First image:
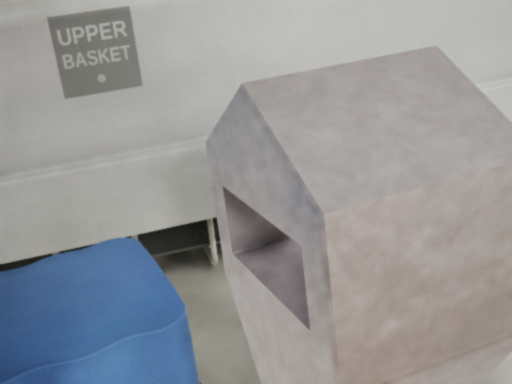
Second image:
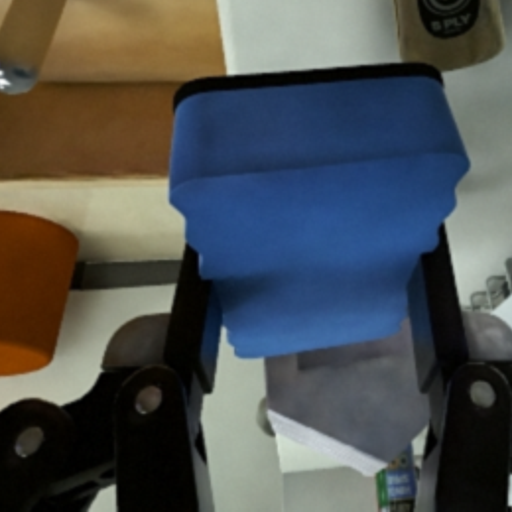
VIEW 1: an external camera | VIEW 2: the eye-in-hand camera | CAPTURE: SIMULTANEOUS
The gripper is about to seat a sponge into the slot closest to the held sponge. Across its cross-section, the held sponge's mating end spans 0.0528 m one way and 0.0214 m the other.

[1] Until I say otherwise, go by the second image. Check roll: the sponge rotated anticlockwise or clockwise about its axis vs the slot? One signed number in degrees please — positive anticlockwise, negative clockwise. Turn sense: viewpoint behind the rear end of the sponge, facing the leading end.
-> 0
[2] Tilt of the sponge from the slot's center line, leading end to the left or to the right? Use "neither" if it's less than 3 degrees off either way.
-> neither
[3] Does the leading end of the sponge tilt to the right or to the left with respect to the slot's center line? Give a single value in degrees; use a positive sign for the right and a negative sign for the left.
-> 1
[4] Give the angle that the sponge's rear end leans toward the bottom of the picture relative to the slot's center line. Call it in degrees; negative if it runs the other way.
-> -2
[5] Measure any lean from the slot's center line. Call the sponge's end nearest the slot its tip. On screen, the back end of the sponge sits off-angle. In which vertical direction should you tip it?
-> Down
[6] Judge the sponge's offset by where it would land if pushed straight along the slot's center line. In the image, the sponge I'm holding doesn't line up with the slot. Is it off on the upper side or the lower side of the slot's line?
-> lower
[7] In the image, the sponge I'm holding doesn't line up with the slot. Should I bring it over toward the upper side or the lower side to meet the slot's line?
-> upper
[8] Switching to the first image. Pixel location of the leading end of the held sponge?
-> (170, 309)
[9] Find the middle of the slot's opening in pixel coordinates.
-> (261, 250)
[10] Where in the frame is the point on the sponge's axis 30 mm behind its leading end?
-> (34, 354)
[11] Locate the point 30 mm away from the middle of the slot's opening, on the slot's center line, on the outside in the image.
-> (151, 281)
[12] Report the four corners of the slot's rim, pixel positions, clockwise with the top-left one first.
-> (222, 185), (301, 245), (310, 331), (232, 253)
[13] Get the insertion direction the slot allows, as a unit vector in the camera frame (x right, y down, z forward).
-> [0.92, -0.23, 0.32]
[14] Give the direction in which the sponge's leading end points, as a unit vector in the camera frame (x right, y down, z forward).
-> [0.91, -0.26, 0.32]
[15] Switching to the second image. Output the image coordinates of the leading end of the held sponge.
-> (316, 315)
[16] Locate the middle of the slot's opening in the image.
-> (364, 328)
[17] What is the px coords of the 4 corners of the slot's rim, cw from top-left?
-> (292, 310), (424, 291), (438, 348), (298, 371)
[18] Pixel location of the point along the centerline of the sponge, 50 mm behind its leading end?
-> (318, 251)
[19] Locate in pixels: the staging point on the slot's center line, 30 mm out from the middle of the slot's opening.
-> (372, 303)
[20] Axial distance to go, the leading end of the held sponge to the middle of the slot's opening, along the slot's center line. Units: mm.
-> 30 mm
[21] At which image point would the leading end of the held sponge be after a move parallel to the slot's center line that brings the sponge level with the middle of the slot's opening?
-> (315, 339)
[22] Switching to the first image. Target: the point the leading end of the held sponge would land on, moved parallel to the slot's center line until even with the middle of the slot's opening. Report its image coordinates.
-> (291, 273)
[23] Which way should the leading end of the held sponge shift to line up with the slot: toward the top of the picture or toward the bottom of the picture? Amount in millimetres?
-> Up, 8 mm
